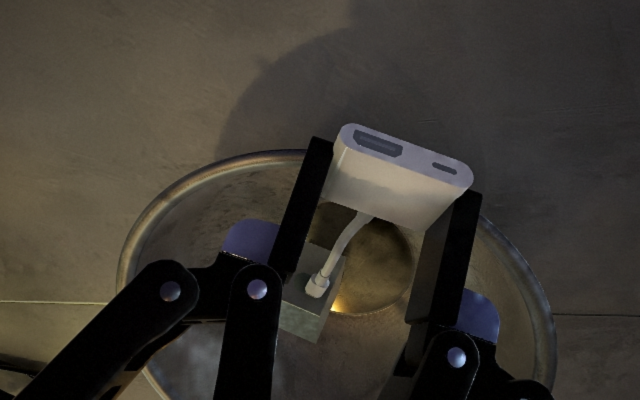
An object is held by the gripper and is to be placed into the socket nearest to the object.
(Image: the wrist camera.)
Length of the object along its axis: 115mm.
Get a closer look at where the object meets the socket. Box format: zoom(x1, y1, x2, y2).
zoom(260, 240, 360, 340)
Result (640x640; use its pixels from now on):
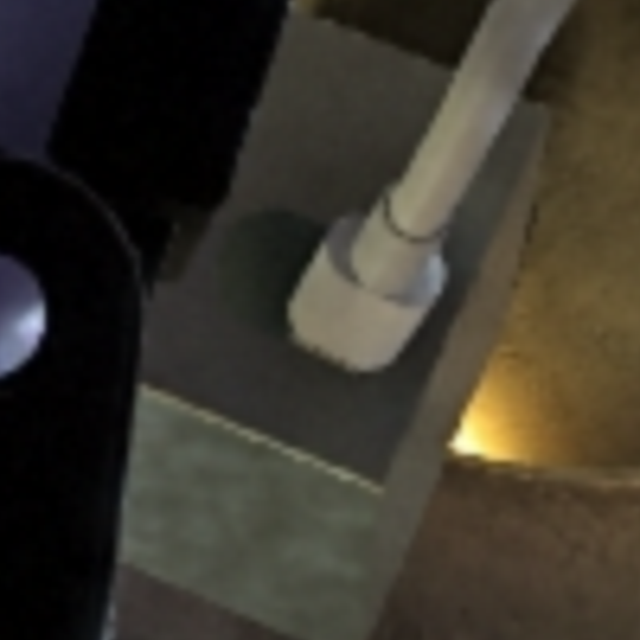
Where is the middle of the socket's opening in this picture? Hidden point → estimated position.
(297, 279)
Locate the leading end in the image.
(326, 354)
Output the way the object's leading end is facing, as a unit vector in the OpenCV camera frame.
[-0.23, 0.49, 0.84]
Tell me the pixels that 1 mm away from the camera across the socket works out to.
12.4
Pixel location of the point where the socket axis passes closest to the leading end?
(298, 269)
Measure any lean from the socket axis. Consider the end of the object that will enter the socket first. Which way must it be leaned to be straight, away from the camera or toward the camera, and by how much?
Toward the camera, 4°
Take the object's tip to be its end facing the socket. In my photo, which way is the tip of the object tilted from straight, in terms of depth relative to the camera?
Away from the camera
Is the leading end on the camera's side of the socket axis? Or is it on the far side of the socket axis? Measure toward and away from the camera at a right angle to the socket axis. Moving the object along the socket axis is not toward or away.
camera's side
